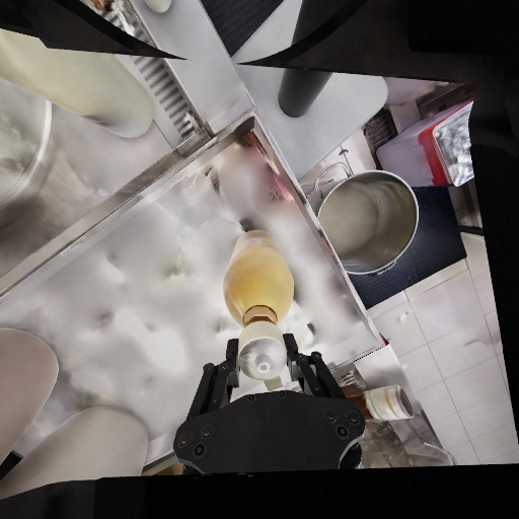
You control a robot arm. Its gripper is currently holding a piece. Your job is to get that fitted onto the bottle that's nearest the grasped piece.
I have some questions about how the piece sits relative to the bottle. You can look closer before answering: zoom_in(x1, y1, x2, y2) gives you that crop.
zoom_in(210, 290, 320, 400)
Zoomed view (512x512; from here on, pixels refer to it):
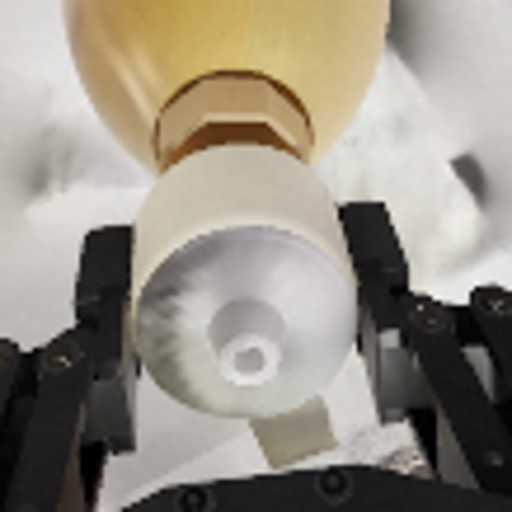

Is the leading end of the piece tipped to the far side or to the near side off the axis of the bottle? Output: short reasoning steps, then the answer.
Leading end at (237, 233)
30 mm back along its center line: (248, 355)
If it were straight, that would be at (247, 369)
The difference has a component of 13.9 px to the near side
At about 5.36 px/mm, that's 13.9 / 5.36 = 2.6 mm
Its tail end leans asin(2.6 / 30) = 5° that way, so its leading end points to the far side
=> Far side

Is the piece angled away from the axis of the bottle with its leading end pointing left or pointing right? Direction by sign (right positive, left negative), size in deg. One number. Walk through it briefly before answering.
Leading end at (237, 233)
30 mm back along its center line: (248, 355)
If it were straight, that would be at (247, 369)
The difference has a component of 1.7 px right
At about 6.73 px/mm, that's 1.7 / 6.73 = 0.3 mm
Its tail end leans asin(0.3 / 30) = 1° that way, so its leading end points left
=> -1
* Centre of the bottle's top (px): (234, 181)
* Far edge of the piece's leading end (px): (244, 323)
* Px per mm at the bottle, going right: 5.2
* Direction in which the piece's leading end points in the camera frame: [-0.04, -0.21, 0.98]
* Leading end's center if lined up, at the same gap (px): (237, 224)
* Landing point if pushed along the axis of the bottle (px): (234, 189)
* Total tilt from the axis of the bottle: 5°
